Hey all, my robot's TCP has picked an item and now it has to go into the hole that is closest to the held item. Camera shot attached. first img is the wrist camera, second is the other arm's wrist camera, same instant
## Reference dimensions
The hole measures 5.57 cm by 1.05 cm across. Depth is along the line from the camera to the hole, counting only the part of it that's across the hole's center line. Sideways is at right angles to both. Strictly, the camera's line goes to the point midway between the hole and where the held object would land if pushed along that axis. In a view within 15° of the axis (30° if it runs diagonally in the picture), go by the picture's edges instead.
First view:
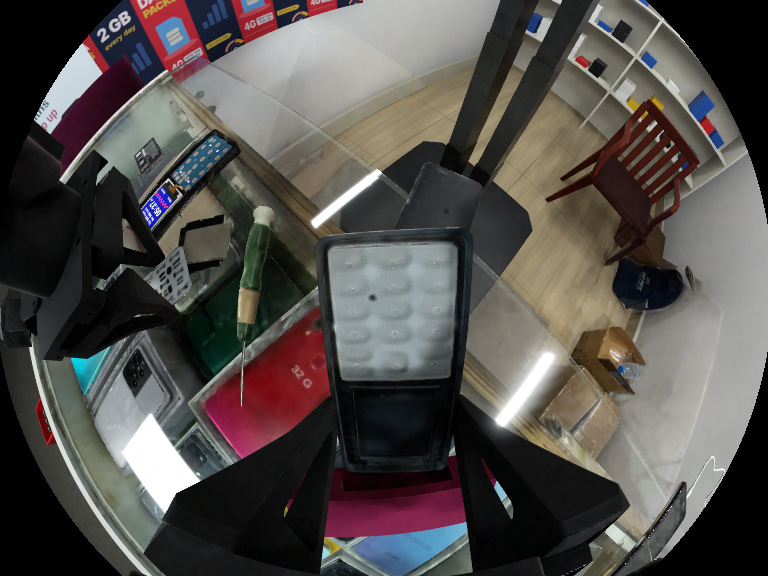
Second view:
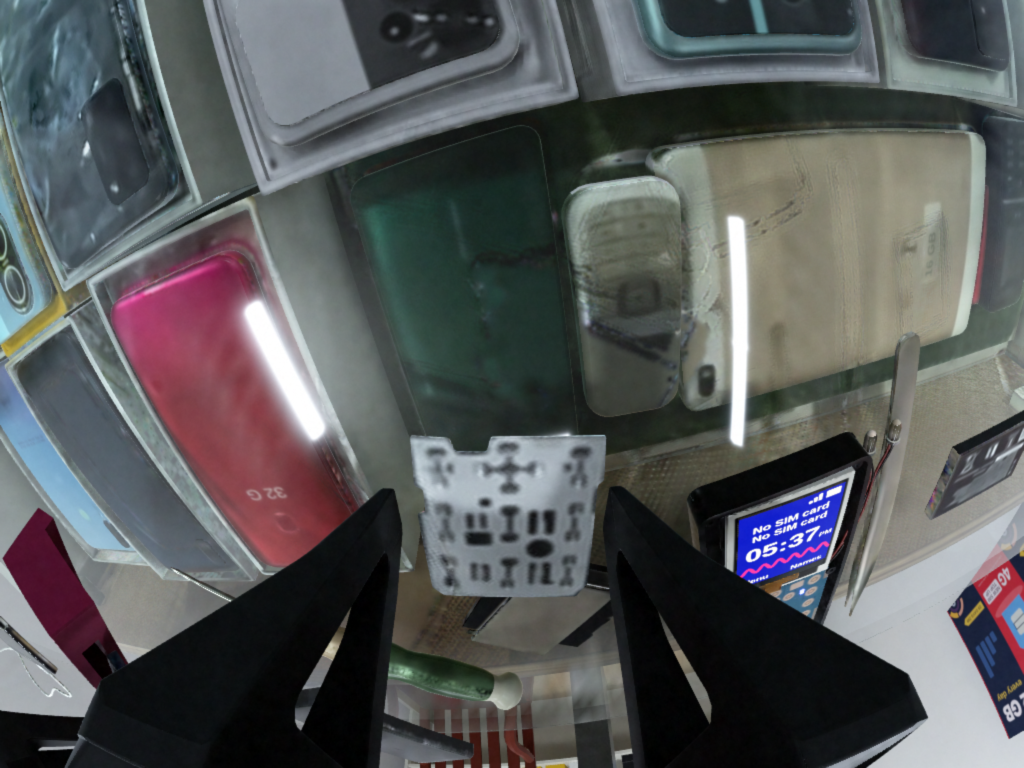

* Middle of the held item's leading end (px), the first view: [394, 469]
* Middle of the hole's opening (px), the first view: [396, 480]
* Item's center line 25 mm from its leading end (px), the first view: [394, 438]
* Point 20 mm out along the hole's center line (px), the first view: [395, 454]
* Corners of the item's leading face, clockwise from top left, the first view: [347, 464], [441, 462], [443, 470], [346, 472]
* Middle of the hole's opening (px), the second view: [104, 666]
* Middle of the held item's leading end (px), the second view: [116, 670]
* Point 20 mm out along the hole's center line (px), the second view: [133, 699]
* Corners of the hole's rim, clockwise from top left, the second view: [81, 653], [98, 639], [123, 676], [110, 688]
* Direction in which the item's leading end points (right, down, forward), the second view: [-0.78, -0.60, 0.19]
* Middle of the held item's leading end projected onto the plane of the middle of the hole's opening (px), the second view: [109, 661]
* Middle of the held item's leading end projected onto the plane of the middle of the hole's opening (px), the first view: [395, 475]

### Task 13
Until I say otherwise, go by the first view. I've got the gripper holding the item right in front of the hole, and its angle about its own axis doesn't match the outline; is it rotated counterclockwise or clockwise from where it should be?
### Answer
It's rotated 6° clockwise from where it should be.

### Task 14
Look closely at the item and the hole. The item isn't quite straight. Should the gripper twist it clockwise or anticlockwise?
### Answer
anticlockwise

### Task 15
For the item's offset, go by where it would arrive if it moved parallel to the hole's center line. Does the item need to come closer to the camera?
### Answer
Yes.

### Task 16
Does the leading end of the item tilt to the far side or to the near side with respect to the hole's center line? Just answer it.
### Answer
Far side

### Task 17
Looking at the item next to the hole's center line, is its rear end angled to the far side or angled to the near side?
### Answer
Near side

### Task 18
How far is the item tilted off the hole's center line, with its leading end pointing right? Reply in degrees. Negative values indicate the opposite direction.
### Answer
-1
